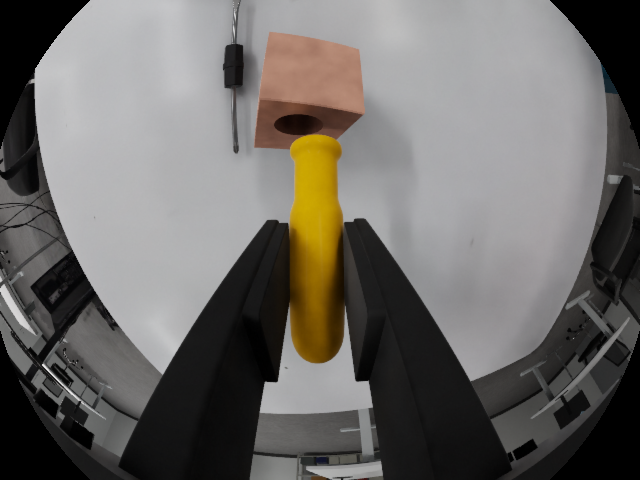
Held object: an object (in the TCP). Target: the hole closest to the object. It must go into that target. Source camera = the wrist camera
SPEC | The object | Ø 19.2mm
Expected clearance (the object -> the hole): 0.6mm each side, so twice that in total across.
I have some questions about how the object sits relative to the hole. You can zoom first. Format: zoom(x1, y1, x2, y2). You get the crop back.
zoom(220, 40, 530, 350)
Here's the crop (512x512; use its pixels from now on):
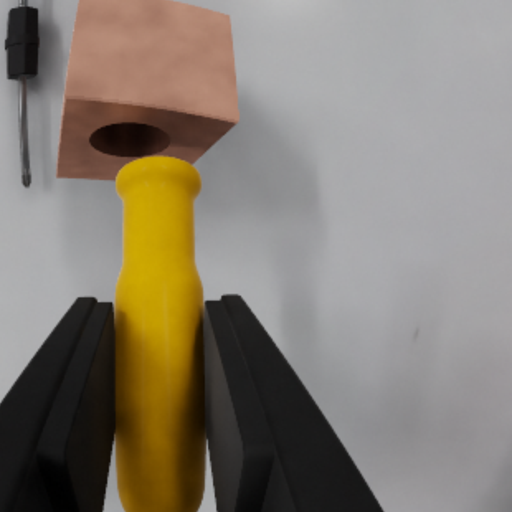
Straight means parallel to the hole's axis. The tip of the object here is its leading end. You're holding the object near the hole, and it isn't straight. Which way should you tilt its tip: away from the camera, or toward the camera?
toward
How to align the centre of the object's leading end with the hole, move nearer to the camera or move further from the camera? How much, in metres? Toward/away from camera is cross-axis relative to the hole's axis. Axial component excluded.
0.0071 m further
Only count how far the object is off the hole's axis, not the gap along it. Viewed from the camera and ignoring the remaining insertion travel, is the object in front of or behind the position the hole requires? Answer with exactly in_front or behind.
in_front
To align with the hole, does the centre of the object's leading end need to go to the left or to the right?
left
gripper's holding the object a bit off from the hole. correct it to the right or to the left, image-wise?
to the left
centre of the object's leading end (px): (158, 176)
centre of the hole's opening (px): (129, 141)
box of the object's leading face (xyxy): [116, 153, 201, 196]
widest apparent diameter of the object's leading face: 85 px
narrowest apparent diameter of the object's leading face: 43 px
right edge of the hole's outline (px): (170, 142)
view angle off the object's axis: 59°
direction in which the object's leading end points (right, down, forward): [-0.01, -0.99, 0.13]
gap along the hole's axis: 0.0124 m
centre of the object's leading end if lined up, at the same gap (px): (128, 186)
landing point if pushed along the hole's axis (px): (159, 129)
